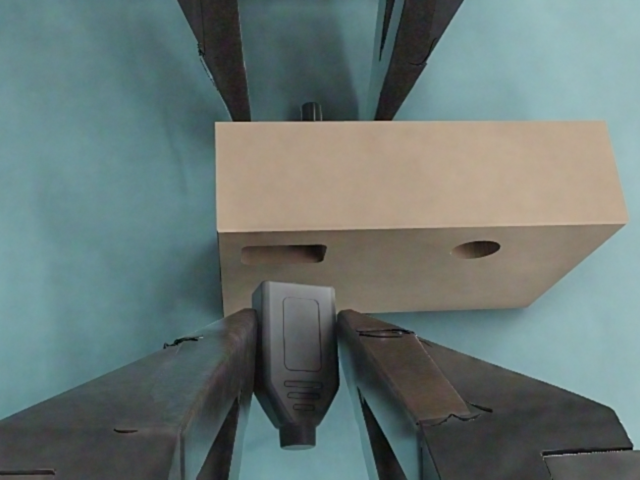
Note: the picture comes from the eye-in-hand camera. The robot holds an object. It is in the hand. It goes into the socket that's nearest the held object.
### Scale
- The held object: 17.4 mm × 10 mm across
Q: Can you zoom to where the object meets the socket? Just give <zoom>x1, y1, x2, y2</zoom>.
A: <zoom>120, 130, 470, 480</zoom>
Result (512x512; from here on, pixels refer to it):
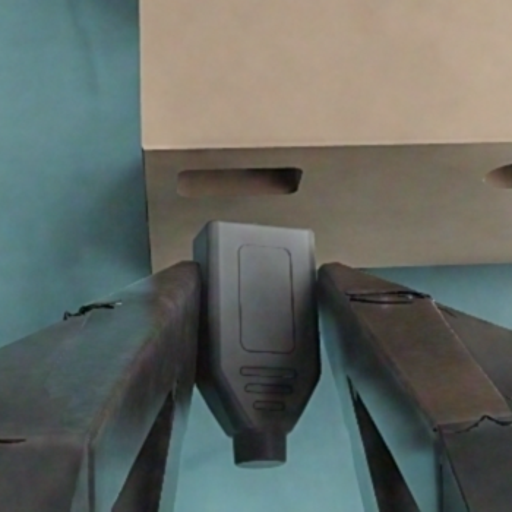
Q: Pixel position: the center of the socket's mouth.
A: (239, 182)
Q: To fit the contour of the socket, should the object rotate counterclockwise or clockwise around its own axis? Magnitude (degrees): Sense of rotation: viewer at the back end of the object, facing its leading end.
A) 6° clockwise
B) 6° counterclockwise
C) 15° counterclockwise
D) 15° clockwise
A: C
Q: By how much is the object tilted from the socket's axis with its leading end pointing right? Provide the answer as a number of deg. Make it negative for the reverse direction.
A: 1
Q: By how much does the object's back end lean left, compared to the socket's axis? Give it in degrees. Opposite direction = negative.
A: 1
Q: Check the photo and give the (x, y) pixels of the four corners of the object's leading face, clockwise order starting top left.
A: (208, 215), (317, 226), (293, 248), (189, 238)
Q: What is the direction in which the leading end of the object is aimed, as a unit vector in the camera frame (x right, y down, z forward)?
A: [-0.05, -0.91, 0.42]
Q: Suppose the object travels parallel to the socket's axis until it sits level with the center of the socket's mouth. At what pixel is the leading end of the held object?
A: (250, 183)
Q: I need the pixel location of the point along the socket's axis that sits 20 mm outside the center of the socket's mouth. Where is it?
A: (245, 306)
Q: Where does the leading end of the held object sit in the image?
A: (252, 232)
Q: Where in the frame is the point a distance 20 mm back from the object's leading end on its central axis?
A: (257, 359)
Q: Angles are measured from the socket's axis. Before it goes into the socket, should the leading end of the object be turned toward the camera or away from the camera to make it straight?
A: toward
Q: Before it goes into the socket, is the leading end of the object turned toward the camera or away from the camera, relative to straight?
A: away
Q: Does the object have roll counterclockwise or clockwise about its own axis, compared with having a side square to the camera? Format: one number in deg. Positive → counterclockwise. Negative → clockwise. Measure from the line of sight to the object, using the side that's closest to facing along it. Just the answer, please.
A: -20
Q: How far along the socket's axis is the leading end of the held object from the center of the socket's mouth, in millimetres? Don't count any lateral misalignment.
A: 8.2 mm
